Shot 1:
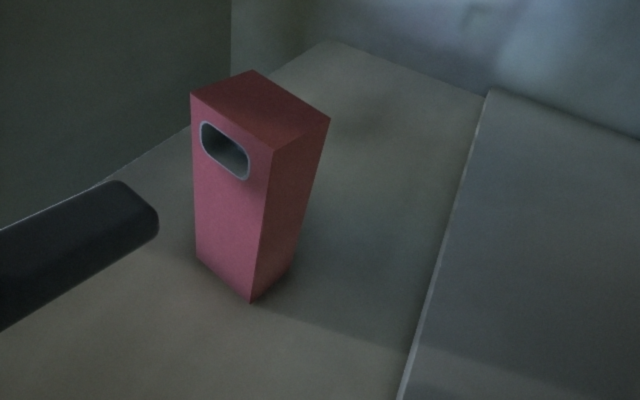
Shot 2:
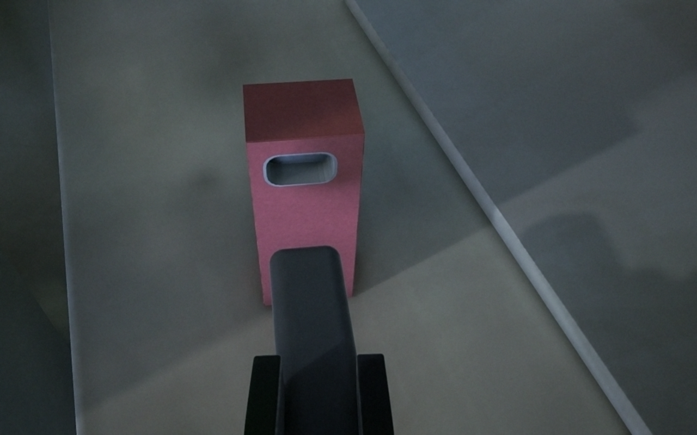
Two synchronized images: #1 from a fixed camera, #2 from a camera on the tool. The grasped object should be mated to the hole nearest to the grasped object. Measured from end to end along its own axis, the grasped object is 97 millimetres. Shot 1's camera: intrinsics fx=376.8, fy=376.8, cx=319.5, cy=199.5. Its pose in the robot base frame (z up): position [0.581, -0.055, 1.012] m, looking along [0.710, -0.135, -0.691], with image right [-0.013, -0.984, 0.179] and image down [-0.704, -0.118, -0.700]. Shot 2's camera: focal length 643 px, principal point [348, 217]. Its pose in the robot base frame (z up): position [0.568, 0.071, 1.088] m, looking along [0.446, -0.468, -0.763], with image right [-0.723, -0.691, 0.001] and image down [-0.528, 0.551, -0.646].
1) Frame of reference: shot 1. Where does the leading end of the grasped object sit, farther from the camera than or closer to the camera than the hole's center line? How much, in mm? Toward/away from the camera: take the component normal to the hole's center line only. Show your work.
Shot 1: leading end at [142, 203], hole at [223, 150]
Shot 2: leading end at [303, 253], hole at [300, 169]
Let g be the gap along the axis, d the offset away from shot 1's camera, and s the offset downward in shot 1
s ≈ 3.1 mm
In shot 1 it looks 31.7 mm out along the axis: 0.85 g + 0.53 d - 0.01 s = 31.7
In shot 2 it looks -2.5 mm across the axis (right is positive): -0.7 d + 0.72 s = -2.5
Solving: g = 33.1 mm, d = 6.8 mm
Answer: Farther, 6.8 mm
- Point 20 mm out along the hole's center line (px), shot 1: [179, 174]
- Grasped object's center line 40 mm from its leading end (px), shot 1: [5, 276]
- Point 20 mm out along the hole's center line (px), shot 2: [305, 210]
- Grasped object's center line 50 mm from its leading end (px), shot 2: [320, 389]
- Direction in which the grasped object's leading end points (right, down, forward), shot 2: [-0.14, -0.75, 0.65]
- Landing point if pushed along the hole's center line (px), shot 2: [295, 183]
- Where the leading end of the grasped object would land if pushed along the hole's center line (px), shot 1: [219, 162]

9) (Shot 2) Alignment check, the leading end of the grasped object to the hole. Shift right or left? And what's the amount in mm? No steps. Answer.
Right, 2.4 mm
